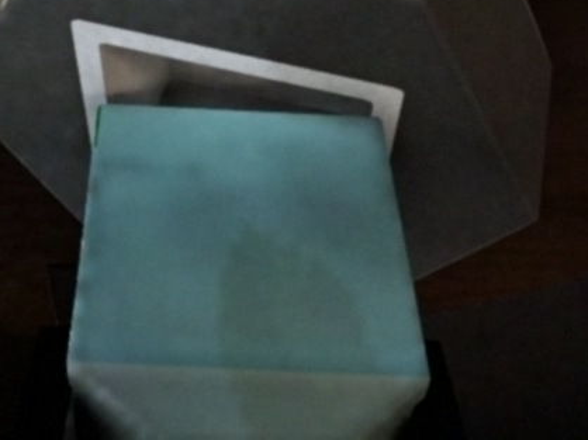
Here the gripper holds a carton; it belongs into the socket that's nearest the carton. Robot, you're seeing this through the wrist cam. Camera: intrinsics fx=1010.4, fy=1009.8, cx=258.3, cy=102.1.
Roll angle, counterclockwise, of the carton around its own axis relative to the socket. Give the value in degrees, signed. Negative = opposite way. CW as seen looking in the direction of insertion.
-1.3
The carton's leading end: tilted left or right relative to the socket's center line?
left
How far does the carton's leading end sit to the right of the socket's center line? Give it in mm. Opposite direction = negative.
+3.1
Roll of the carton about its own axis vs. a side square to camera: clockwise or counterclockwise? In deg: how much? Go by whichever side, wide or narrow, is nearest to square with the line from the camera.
clockwise, 3.2 deg
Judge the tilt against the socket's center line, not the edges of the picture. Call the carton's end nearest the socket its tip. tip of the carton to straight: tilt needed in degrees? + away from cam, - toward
-10.9°
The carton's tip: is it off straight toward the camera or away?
Away, by 10.9°.
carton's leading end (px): [233, 201]
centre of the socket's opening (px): [232, 155]
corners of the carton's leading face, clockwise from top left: [97, 101], [381, 109], [345, 284], [108, 279]
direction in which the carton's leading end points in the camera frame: [-0.03, -0.68, 0.73]
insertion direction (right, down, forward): [0.24, -0.75, 0.61]
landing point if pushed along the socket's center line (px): [247, 159]
